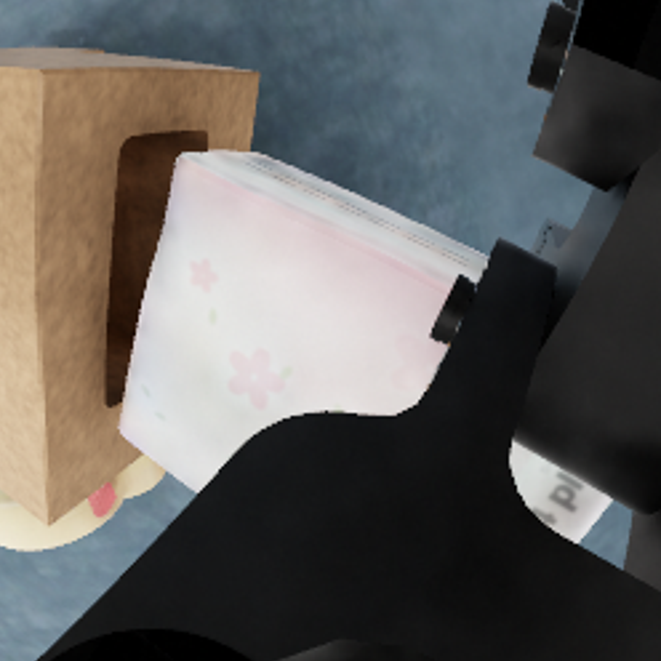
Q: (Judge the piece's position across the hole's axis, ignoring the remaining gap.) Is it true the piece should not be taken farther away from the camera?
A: No
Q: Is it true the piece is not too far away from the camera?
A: Yes
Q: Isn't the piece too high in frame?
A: No
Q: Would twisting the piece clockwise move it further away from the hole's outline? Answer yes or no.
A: Yes
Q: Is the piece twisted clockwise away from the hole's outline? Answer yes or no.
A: Yes
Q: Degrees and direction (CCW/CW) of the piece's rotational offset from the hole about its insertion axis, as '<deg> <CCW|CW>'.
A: 3 CW
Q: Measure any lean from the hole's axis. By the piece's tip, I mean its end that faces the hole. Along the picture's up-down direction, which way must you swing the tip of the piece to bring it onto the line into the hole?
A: Downward
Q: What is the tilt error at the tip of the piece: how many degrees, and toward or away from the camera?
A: 2° toward the camera
